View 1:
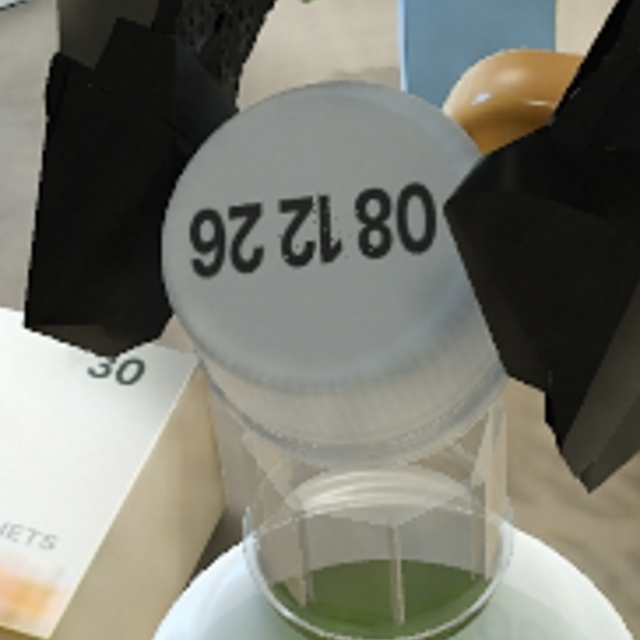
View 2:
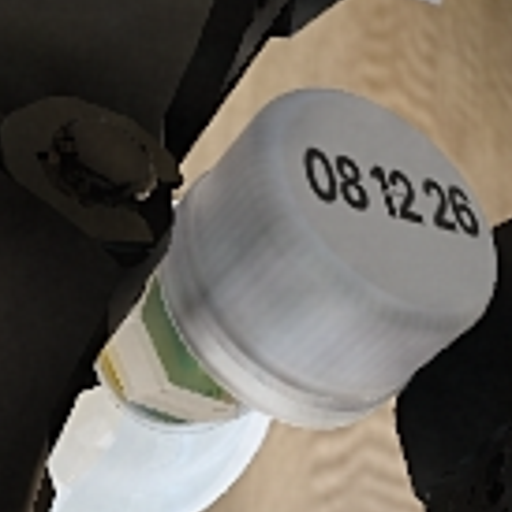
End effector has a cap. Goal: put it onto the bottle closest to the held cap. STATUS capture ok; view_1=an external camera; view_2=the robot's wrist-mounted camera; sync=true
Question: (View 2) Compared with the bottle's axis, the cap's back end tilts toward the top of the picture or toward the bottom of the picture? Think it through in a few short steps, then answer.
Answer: Leading end at (281, 297)
20 mm back along its center line: (381, 196)
If it were straight, that would be at (369, 264)
The difference has a component of 60.7 px toward the top of the picture
At about 10.26 px/mm, that's 60.7 / 10.26 = 5.9 mm
Its back end leans asin(5.9 / 20) = 17° that way, so its leading end points toward the bottom of the picture
So: up

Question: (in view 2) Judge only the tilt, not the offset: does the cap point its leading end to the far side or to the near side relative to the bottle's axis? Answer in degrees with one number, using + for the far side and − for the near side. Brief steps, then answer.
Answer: Leading end at (281, 297)
20 mm back along its center line: (381, 196)
If it were straight, that would be at (369, 264)
The difference has a component of 44.8 px to the far side
At about 8.47 px/mm, that's 44.8 / 8.47 = 5.3 mm
Its back end leans asin(5.3 / 20) = 15° that way, so its leading end points to the near side
So: -15
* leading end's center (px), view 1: (363, 314)
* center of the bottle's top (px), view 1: (373, 422)
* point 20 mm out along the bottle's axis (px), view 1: (363, 285)
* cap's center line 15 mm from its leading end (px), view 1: (336, 255)
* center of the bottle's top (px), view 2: (230, 310)
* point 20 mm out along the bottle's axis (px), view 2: (296, 284)
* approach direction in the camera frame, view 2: [-0.46, 0.35, 0.82]
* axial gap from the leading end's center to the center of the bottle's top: 15.4 mm
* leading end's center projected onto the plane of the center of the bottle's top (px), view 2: (232, 315)
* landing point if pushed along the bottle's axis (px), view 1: (370, 418)

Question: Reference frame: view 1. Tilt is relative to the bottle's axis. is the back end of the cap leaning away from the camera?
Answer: no

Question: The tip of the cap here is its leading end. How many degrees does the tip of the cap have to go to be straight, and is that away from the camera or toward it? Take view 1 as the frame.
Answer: 22°, toward the camera
